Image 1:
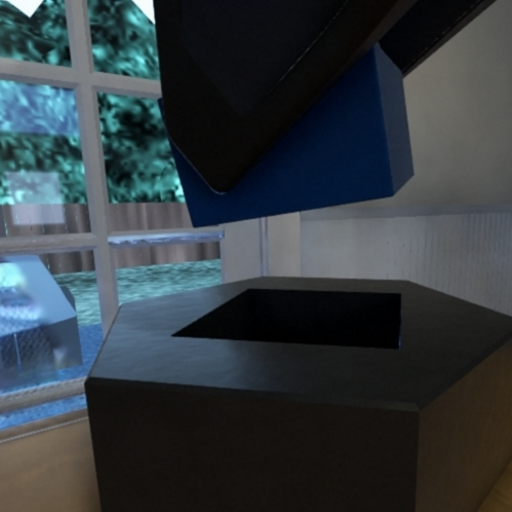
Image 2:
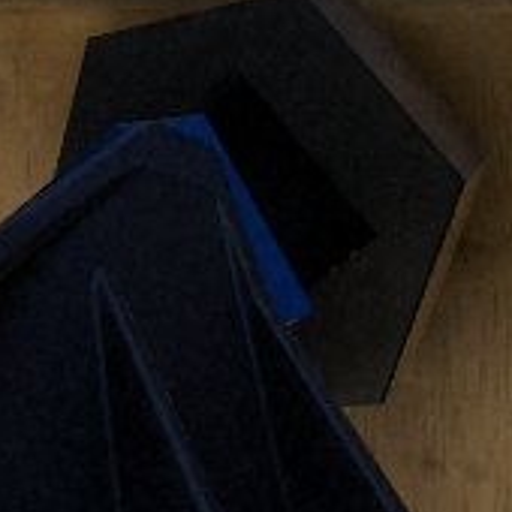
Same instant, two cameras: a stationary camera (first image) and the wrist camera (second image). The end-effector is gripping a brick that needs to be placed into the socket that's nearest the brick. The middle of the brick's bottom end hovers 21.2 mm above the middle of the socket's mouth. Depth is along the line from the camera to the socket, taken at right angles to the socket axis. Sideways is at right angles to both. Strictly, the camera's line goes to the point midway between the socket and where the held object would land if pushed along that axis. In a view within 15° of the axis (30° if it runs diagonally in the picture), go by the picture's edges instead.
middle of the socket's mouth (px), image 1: (305, 311)
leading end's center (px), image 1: (316, 198)
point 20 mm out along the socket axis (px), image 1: (304, 205)
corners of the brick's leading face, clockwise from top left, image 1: (192, 228), (271, 199), (414, 175), (393, 197)
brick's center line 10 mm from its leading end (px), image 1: (305, 140)
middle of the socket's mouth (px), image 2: (229, 215)
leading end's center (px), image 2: (183, 260)
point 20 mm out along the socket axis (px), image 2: (178, 244)
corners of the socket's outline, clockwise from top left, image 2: (97, 198), (235, 64), (377, 235), (223, 359)
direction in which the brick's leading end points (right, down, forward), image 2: [0.56, -0.10, 0.82]
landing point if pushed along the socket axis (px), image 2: (236, 228)
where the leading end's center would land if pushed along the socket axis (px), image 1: (317, 312)
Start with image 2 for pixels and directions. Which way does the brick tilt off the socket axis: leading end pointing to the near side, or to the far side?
near side
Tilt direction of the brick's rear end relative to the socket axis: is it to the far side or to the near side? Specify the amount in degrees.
8 degrees to the far side
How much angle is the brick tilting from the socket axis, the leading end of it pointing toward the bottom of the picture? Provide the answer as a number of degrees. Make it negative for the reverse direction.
8
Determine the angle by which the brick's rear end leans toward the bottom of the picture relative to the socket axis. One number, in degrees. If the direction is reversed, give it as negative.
-8
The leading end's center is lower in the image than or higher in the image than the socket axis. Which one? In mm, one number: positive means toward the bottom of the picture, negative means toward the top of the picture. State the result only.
2.5
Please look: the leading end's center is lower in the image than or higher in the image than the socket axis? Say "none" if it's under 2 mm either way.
lower
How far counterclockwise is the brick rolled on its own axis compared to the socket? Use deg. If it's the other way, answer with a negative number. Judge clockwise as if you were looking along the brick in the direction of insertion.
-7
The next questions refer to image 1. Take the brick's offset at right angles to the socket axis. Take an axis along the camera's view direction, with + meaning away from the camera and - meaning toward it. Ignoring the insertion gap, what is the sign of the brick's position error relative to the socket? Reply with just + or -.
-
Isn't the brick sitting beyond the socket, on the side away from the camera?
No
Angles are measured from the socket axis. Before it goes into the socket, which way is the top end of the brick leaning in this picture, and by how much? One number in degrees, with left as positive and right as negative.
10°
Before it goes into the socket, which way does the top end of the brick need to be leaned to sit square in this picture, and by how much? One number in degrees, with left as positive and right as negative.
-10°
